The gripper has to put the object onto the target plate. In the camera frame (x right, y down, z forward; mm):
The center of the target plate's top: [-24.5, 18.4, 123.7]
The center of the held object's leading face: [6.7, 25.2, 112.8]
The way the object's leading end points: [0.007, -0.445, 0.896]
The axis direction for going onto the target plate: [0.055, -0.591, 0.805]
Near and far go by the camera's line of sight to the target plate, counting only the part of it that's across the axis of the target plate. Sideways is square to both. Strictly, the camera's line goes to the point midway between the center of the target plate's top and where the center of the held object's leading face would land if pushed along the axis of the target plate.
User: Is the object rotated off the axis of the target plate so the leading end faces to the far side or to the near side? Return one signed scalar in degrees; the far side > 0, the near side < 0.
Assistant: 10

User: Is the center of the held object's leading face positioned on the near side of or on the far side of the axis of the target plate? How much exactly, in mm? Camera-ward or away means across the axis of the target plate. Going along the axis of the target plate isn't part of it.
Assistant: 6 mm to the near side

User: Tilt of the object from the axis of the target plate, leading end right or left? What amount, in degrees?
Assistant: 1° left

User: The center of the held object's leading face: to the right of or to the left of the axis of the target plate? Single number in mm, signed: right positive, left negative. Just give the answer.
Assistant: 31
